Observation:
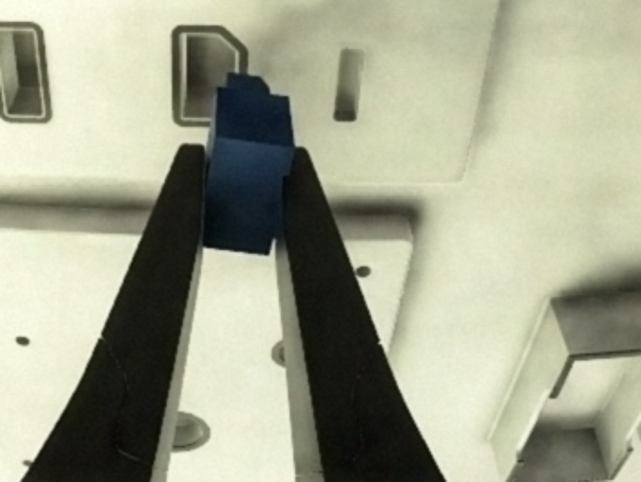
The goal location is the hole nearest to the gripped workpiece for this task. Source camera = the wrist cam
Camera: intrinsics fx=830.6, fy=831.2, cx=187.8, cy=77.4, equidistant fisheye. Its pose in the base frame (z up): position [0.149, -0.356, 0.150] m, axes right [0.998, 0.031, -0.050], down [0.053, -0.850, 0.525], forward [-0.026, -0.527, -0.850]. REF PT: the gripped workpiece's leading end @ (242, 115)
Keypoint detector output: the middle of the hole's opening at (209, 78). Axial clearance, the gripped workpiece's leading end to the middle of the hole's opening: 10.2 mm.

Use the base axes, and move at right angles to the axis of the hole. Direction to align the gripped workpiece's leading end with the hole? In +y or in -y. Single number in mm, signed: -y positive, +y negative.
-1.2
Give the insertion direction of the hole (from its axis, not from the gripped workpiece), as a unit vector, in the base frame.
[0.00, 0.00, -1.00]
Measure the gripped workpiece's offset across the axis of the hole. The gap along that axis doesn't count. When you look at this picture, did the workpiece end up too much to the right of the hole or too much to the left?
right
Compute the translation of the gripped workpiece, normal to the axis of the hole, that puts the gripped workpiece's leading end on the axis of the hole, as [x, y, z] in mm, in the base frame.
[-6.2, 1.2, 0.0]
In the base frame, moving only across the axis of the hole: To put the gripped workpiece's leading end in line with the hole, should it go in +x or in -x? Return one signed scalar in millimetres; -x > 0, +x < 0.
+6.2
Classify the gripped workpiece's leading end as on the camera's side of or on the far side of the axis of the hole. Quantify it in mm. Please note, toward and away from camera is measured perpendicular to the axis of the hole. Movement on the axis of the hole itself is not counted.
1.4 mm to the far side
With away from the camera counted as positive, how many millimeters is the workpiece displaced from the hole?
1.4 mm
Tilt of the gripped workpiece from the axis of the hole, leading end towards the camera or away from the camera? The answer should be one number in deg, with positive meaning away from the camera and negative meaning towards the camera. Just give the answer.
+4
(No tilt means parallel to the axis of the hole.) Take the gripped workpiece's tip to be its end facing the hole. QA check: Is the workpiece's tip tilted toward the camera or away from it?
The tip is tilted 4° away from the camera.
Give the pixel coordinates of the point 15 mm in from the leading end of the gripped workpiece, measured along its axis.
(242, 160)
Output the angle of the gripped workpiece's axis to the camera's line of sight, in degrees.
30
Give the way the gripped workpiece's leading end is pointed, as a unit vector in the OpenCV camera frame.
[0.05, -0.46, 0.89]
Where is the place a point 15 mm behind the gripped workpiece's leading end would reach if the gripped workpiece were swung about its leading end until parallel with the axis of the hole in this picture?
(242, 165)
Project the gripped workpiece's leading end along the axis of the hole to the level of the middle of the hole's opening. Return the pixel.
(241, 85)
